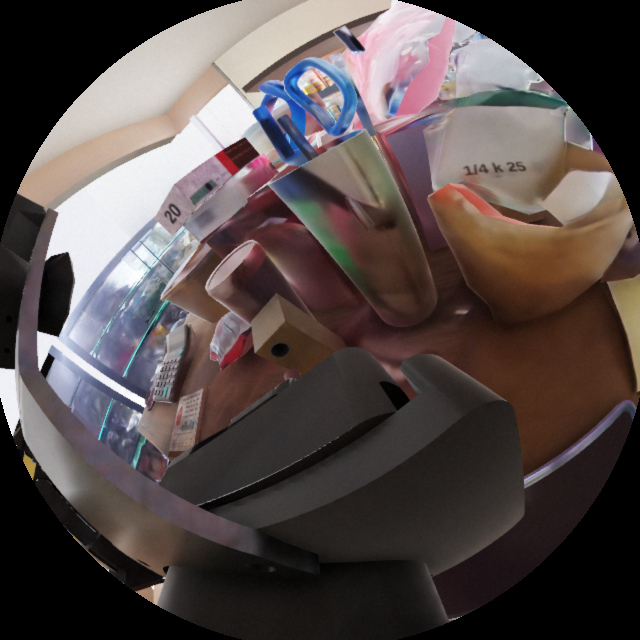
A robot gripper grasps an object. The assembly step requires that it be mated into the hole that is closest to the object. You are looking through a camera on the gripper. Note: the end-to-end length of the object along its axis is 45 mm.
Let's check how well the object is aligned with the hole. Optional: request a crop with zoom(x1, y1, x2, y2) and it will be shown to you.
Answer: zoom(240, 300, 340, 400)
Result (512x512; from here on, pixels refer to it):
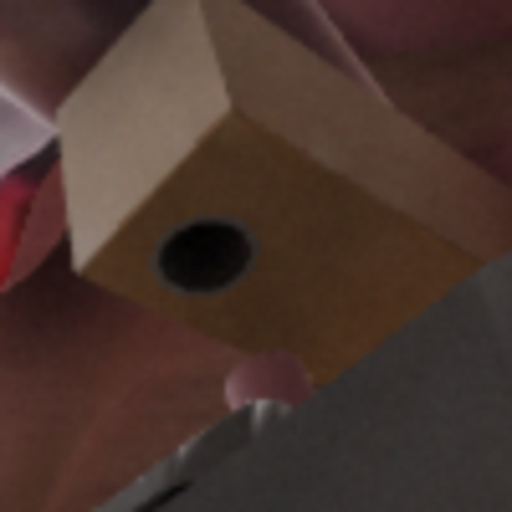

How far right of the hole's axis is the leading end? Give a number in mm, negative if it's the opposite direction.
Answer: 2.9

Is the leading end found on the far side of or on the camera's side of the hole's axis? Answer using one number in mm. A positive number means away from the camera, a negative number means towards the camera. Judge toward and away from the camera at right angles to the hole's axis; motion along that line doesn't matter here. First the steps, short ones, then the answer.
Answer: Leading end at [263, 378], hole at [205, 257]
Gap along the axis ≈ 15.0 mm
Pushed straight in, it lands at [238, 291]
Its miss has a component of 41.5 px away from the camera
Scale that way ≈ 5.7 px/mm
Offset = 41.5 / 5.7 = 7.3 mm
Answer: 7.3

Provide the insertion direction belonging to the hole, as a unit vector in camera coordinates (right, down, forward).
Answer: [-0.30, -0.57, 0.77]

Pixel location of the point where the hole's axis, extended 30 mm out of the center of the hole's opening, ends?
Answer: [256, 446]
